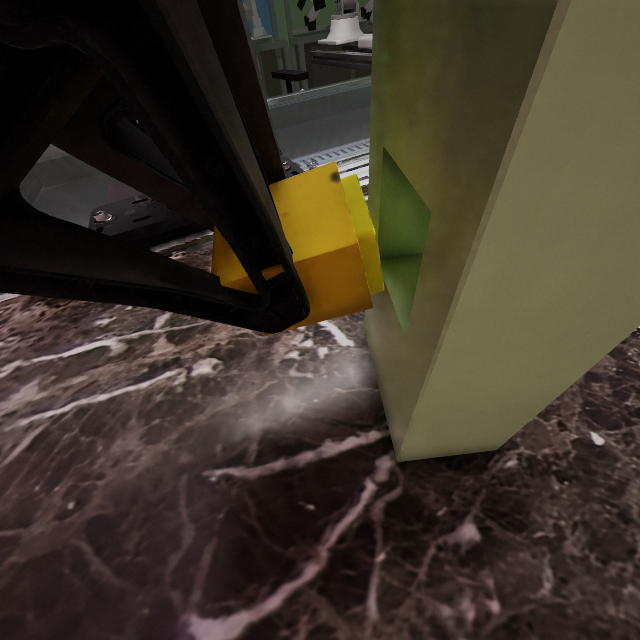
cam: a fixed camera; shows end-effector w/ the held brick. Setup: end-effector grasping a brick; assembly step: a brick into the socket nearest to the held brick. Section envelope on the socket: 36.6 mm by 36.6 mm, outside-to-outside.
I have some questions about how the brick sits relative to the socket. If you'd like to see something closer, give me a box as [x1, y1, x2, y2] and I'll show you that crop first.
[150, 110, 460, 420]
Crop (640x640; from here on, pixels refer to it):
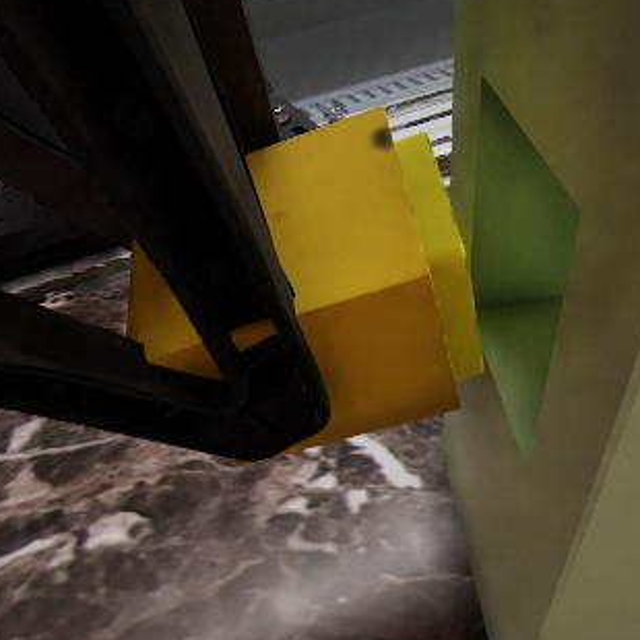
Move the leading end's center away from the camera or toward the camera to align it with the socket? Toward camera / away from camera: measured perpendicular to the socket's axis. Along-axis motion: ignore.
toward
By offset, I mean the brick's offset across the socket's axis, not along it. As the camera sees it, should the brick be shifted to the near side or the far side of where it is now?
the near side
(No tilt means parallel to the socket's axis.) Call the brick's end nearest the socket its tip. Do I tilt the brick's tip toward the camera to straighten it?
No.
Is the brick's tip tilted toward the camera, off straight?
Yes.
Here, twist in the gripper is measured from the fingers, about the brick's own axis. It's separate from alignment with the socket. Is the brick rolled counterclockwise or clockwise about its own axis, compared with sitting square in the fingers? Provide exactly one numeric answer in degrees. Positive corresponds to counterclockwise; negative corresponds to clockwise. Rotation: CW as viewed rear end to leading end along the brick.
-13
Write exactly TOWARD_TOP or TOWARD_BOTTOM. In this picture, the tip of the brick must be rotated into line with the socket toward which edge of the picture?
TOWARD_BOTTOM
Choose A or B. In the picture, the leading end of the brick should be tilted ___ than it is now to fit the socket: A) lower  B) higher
A
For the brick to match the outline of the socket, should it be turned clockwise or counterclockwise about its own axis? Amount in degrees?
counterclockwise, 14 deg
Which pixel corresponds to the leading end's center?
(456, 258)
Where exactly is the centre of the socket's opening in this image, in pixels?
(505, 276)
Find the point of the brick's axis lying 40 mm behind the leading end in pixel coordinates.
(206, 334)
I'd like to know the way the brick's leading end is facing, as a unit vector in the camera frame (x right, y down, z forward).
[0.95, -0.25, -0.18]
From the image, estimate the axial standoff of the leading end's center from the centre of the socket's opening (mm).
4.3 mm
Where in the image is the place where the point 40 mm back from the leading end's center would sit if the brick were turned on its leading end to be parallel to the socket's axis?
(185, 294)
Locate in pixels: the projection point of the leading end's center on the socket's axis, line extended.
(472, 280)
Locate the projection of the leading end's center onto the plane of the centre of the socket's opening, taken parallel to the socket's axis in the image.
(486, 253)
